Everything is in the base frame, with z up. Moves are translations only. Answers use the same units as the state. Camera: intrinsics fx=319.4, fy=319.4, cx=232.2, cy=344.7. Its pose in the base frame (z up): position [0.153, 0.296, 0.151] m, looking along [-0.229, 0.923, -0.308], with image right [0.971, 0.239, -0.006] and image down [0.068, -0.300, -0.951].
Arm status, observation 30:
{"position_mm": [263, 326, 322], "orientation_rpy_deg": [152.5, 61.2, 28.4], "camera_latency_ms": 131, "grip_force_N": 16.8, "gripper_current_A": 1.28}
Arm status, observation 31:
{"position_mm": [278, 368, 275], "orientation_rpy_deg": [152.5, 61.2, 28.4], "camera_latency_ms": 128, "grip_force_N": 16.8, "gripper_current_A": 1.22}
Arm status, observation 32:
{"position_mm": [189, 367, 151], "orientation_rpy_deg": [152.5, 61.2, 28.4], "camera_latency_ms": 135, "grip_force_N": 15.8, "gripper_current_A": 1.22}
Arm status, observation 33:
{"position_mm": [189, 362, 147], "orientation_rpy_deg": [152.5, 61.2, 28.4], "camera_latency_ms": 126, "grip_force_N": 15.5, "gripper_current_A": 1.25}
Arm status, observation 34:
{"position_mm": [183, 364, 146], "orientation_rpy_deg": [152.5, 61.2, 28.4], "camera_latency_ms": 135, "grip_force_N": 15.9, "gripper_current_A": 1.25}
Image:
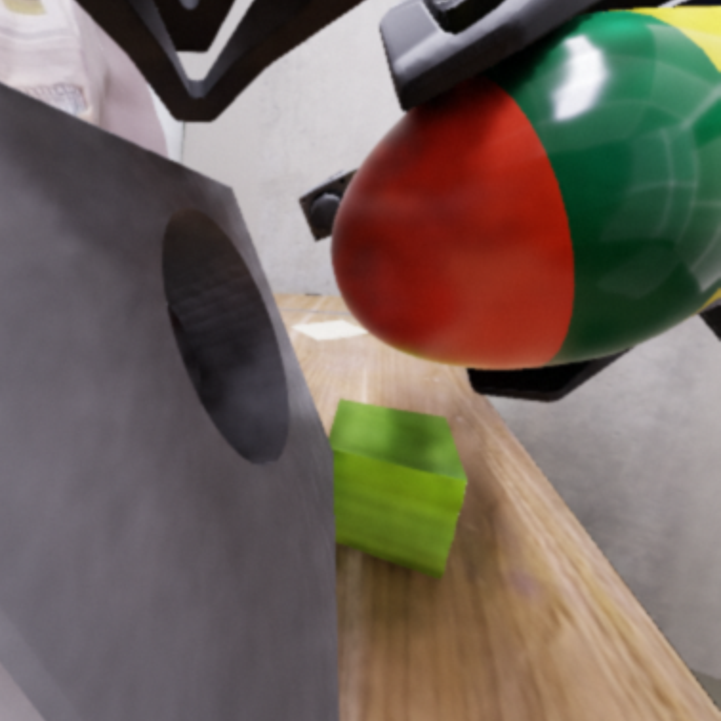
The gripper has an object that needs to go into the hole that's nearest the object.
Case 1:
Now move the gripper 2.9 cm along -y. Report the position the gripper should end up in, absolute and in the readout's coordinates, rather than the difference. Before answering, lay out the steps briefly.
Now at [183, 364, 146]
Move by [0, -29, 0]
x: 183 + 0 = 183
y: 364 - 29 = 335
z: 146 + 0 = 146
Answer: [183, 335, 146]
